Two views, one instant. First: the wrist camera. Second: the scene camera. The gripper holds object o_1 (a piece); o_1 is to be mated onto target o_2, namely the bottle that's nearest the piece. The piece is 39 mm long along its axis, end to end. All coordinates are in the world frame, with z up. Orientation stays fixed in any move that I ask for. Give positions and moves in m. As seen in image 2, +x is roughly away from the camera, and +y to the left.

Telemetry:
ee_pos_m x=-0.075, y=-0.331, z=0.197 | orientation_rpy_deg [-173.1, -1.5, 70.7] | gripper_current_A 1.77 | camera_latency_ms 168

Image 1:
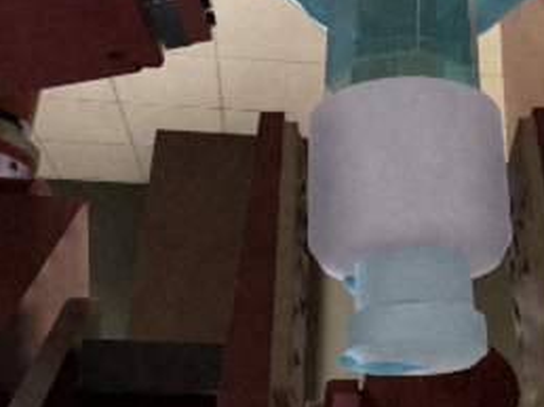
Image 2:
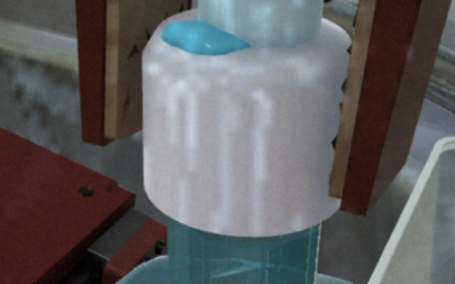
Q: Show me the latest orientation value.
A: [-173.1, -1.5, 70.7]
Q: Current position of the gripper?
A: x=-0.075, y=-0.331, z=0.197
